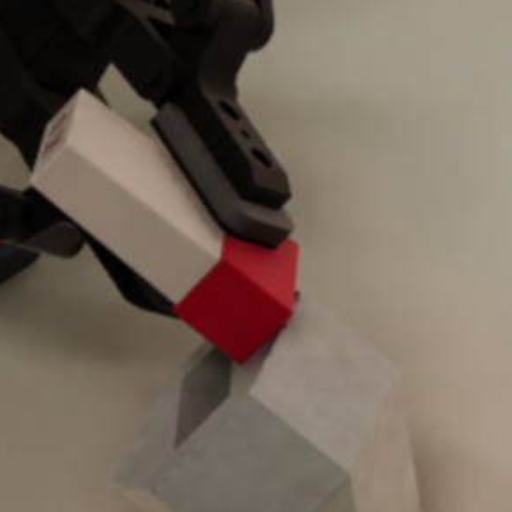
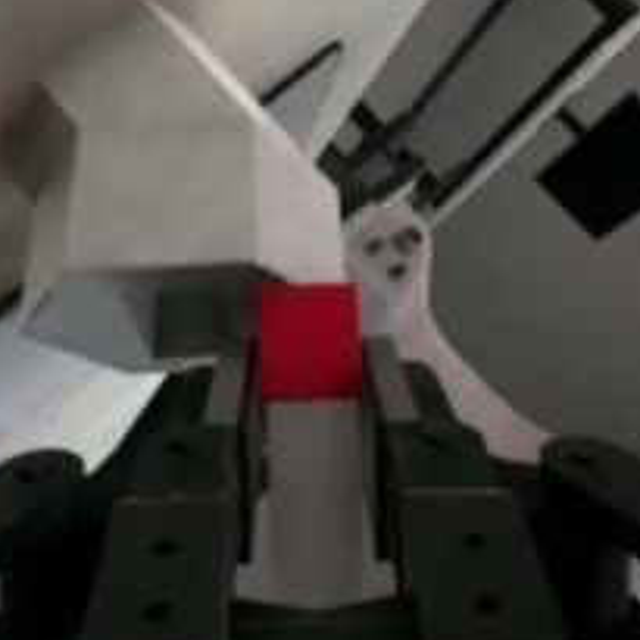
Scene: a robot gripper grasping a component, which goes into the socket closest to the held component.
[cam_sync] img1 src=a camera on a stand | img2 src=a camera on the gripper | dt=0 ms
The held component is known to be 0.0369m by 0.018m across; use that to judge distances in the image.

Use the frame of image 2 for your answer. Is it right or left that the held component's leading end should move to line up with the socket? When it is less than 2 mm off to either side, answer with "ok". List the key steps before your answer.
Leading end at (304, 320), socket at (183, 326)
Gap along the axis ≈ 1.4 mm
Pushed straight in, it lands at (304, 313)
Its miss has a component of 120.5 px right
Scale that way ≈ 5.0 px/mm
Offset = 120.5 / 5.0 = 24.1 mm
Answer: left
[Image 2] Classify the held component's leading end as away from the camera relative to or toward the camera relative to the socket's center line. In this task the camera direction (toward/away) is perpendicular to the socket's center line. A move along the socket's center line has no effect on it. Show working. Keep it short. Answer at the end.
Image 2: leading end at (304, 320), socket at (183, 326)
Image 1: leading end at (271, 305), socket at (205, 387)
Let g be the gap along the axis, d the offset away from image 2's camera, and s the offset to the right in image 2
s ≈ 24.1 mm
In image 2 it looks -1.1 mm out along the axis: 0.94 g + 0.35 d - 0.03 s = -1.1
In image 1 it looks -0.1 mm out along the axis: 0.97 g - 0.23 d - 0.11 s = -0.1
Solving: g = 1.5 mm, d = -5.0 mm
Answer: toward
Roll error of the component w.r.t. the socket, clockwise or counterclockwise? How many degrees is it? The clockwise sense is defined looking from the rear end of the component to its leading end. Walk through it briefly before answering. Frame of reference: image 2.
Across its leading end, its midline runs from (259, 321) to (349, 318)
Matched to the socket, that would run from (259, 322) to (349, 318)
So it's rolled about 2° clockwise
Answer: clockwise, 2°
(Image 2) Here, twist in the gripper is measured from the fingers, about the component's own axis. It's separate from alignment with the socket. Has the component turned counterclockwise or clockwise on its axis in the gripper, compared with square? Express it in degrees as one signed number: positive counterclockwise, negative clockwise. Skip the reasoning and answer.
-1
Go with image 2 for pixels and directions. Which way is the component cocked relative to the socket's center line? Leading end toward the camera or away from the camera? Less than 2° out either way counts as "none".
none
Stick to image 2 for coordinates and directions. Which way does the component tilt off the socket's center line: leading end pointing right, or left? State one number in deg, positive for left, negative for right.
-1
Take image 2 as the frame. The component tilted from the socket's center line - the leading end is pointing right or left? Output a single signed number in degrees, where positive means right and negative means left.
1
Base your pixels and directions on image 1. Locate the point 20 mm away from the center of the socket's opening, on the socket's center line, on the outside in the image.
(139, 334)
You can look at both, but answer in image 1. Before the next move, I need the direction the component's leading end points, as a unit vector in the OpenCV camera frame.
[0.74, 0.61, 0.29]
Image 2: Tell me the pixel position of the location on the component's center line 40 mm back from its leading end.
(313, 541)
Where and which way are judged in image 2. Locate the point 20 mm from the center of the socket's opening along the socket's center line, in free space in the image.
(181, 428)
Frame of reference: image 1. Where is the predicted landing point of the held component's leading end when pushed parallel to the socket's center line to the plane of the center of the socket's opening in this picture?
(276, 309)
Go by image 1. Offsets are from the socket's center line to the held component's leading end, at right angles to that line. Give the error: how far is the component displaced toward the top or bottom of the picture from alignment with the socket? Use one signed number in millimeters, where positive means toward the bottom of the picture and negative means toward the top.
-24.1 mm
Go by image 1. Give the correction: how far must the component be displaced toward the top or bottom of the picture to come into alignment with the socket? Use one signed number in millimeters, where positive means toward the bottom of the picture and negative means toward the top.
+24.1 mm
